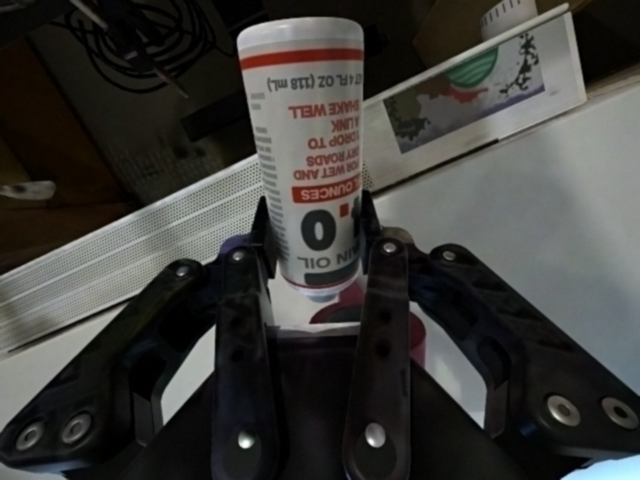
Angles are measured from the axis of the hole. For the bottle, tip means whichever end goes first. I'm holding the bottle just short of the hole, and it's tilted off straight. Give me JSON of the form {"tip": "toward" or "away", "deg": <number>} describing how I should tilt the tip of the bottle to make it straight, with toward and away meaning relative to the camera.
{"tip": "toward", "deg": 20}
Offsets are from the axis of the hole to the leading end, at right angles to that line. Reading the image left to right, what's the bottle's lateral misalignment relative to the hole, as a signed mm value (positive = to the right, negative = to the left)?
-23.5 mm
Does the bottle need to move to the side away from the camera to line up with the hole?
Yes
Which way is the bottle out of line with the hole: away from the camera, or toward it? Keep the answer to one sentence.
It is out of line toward the camera.
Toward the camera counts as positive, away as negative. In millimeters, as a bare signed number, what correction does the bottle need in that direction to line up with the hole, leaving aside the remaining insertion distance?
-5.2
